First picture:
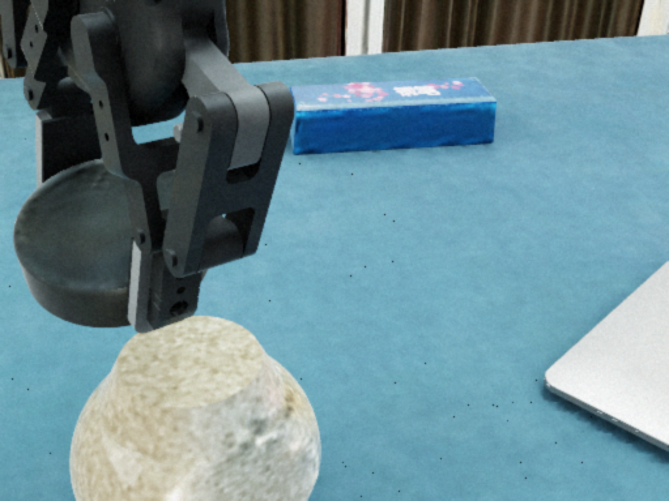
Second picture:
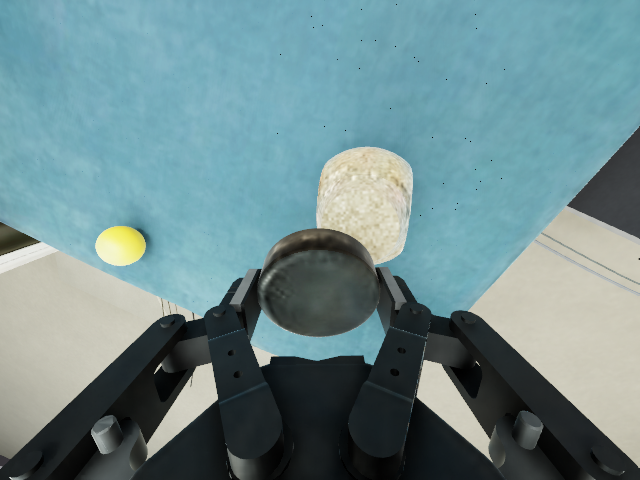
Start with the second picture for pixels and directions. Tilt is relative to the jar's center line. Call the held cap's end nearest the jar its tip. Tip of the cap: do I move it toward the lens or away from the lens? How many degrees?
Away from the lens, 6°

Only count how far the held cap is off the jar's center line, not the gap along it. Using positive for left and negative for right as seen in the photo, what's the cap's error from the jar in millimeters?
+15 mm

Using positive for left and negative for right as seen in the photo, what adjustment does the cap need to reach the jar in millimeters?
-15 mm

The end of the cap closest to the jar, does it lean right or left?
It leans left.

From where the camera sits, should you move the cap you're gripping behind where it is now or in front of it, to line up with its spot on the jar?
In front

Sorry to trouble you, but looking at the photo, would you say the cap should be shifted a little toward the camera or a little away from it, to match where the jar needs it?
toward

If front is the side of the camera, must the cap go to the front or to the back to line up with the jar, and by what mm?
To the front, 19 mm.
